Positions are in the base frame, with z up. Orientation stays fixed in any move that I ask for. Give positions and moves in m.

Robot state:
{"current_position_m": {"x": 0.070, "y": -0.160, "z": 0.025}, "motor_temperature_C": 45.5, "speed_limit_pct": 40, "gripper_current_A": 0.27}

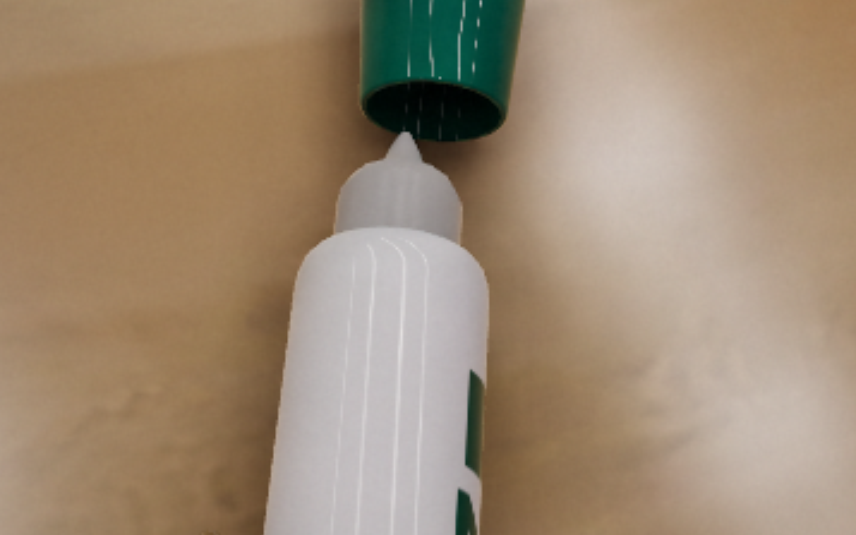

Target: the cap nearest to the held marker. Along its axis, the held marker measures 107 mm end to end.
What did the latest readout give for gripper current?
0.27 A

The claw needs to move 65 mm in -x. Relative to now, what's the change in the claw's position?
{"x": -0.065, "y": 0.000, "z": 0.000}
